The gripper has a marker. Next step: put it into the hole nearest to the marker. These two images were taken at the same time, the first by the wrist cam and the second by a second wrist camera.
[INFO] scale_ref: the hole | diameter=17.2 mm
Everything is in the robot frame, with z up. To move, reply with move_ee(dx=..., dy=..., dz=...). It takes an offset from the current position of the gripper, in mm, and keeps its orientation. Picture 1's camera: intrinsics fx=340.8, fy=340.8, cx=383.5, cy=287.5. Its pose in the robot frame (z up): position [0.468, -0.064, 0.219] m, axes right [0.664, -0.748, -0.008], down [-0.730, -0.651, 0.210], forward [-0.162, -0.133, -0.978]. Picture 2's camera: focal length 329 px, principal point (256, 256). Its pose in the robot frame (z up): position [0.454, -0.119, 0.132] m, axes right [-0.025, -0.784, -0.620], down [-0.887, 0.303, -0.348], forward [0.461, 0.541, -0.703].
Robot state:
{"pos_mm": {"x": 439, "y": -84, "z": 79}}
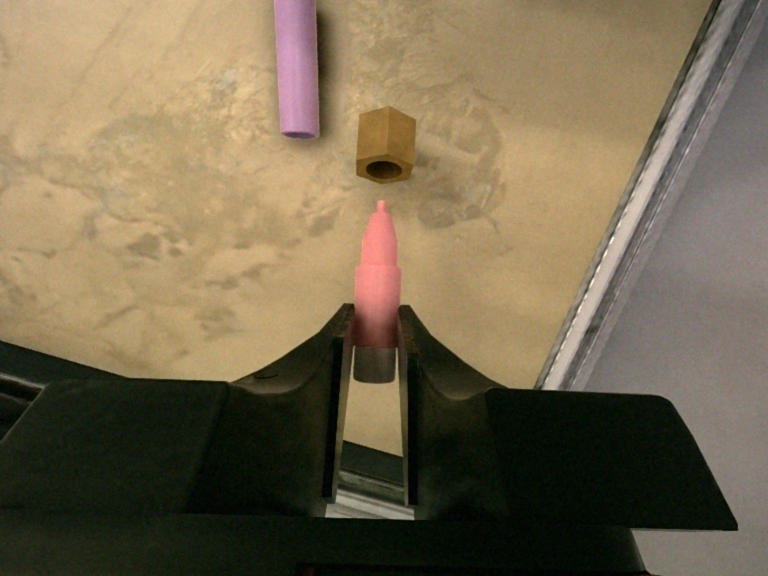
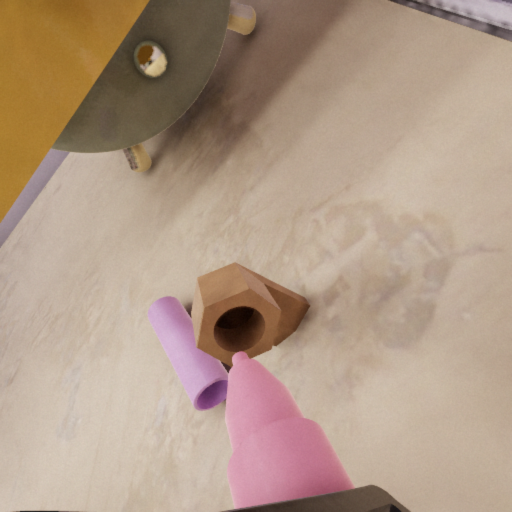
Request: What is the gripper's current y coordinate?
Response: -84
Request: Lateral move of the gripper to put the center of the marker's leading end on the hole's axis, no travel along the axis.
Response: move_ee(dx=-1, dy=-1, dz=-5)
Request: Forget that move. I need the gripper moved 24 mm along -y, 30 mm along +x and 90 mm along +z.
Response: move_ee(dx=30, dy=-24, dz=90)
